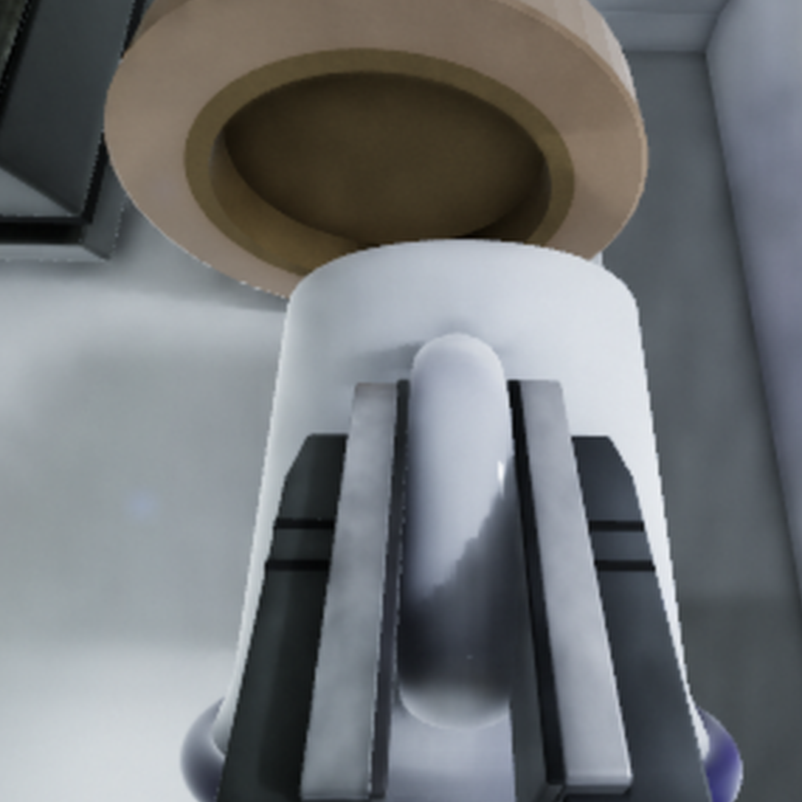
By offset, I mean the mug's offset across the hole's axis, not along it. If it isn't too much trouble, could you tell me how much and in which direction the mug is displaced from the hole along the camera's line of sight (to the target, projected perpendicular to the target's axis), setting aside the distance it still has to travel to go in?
10.6 mm away from the camera

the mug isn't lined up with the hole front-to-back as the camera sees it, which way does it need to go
forward, toward the camera

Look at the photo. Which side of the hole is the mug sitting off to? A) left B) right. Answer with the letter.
B

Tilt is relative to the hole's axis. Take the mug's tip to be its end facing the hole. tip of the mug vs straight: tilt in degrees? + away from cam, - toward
-9°

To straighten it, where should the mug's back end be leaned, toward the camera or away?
It should be leaned toward the camera.
